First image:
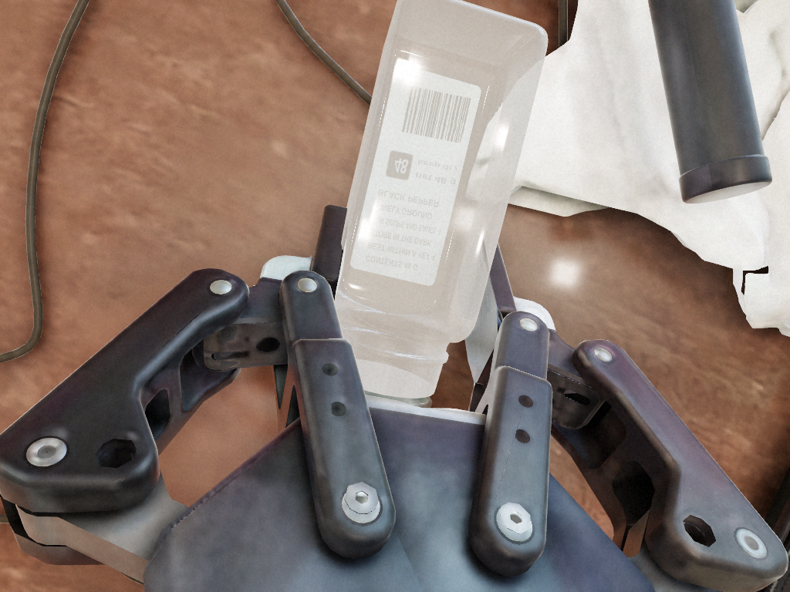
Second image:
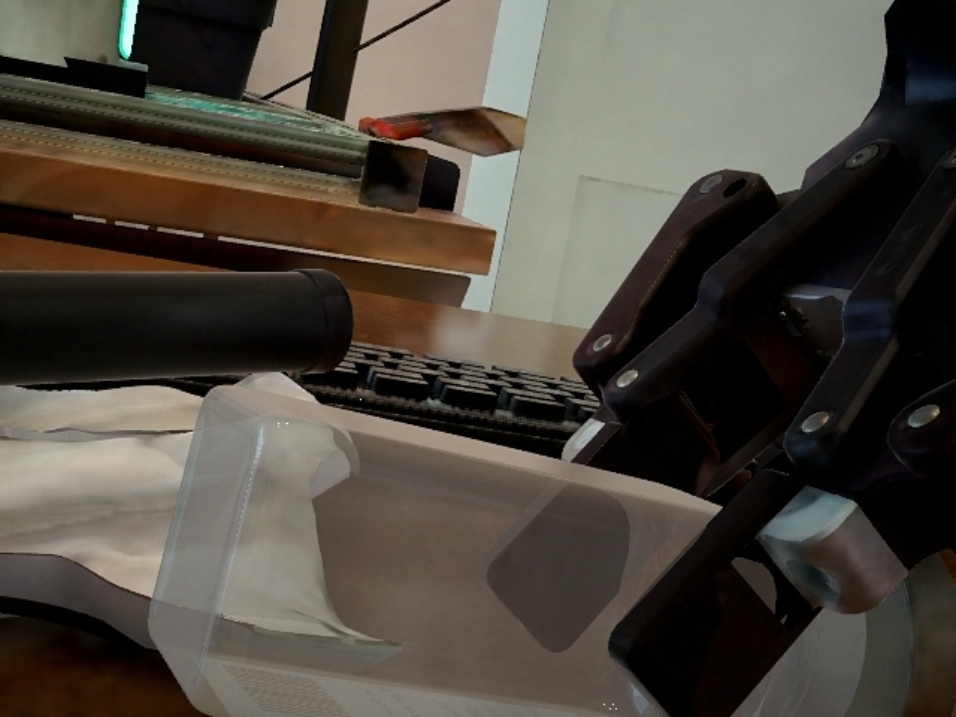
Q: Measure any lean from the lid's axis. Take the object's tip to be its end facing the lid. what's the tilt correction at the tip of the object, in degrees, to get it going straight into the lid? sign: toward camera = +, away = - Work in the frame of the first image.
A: +6°

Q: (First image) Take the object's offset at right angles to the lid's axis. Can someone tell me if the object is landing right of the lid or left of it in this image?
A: It's landing right of it.

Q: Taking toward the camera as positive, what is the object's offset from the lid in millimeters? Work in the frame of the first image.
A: -3 mm

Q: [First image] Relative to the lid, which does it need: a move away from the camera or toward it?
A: toward

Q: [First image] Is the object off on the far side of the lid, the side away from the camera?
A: Yes
